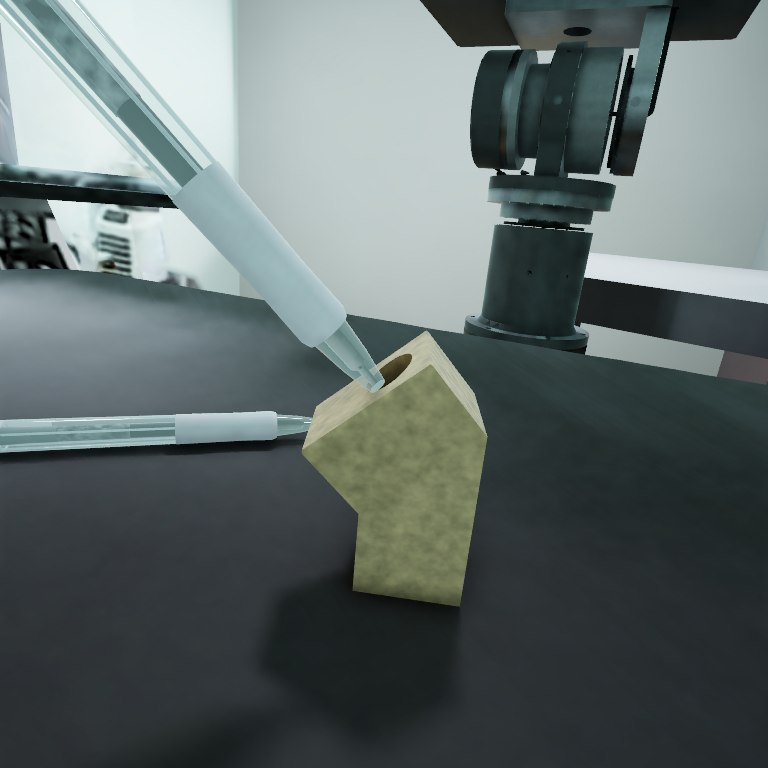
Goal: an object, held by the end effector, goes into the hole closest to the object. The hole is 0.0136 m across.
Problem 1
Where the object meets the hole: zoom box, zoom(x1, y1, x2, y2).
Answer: zoom(250, 210, 480, 440)
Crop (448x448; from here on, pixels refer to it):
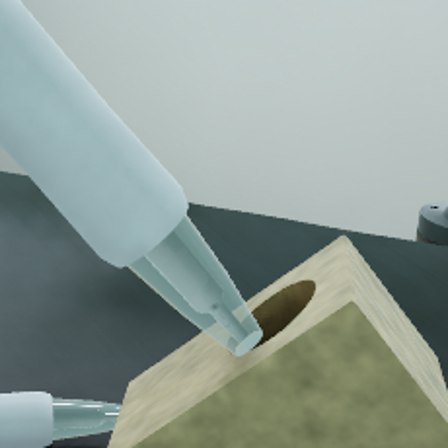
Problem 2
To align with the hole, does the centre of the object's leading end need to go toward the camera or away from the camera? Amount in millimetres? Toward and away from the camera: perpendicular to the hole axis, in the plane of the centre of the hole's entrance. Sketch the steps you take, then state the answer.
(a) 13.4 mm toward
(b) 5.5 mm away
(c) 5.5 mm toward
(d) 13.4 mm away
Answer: Leading end at (248, 343), hole at (270, 316)
Gap along the axis ≈ 1.0 mm
Pushed straight in, it lands at (253, 349)
Its miss has a component of 14.3 px toward the camera
Scale that way ≈ 2.59 px/mm
Offset = 14.3 / 2.59 = 5.5 mm
So: b
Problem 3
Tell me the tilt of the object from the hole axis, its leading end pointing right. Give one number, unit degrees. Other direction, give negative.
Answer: 2
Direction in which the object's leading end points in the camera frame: [0.62, 0.70, 0.35]
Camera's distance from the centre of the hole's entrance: 12.2 cm
